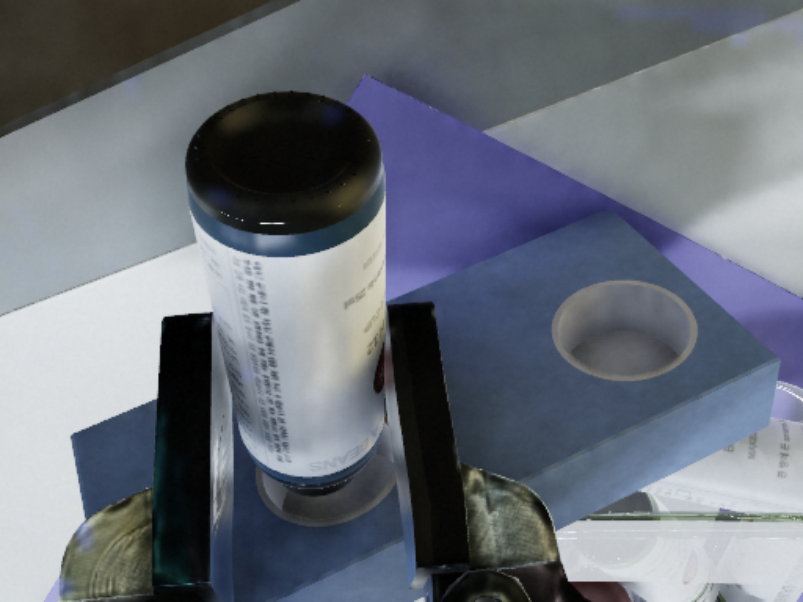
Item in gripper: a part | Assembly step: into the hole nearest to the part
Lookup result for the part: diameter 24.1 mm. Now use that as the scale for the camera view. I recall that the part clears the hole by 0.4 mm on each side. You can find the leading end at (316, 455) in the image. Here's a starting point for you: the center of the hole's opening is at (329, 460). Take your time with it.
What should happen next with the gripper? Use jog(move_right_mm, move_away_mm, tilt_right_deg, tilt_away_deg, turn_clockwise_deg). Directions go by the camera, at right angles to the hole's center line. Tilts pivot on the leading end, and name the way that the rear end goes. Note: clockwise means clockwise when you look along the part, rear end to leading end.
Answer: jog(1.9, 0.4, -8, 10, 0)
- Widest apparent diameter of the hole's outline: 139 px
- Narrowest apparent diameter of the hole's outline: 107 px
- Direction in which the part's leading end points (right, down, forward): [-0.02, 0.65, 0.76]
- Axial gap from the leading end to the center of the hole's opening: 3.0 mm
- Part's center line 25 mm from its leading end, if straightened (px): (280, 360)
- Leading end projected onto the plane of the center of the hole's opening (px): (320, 466)
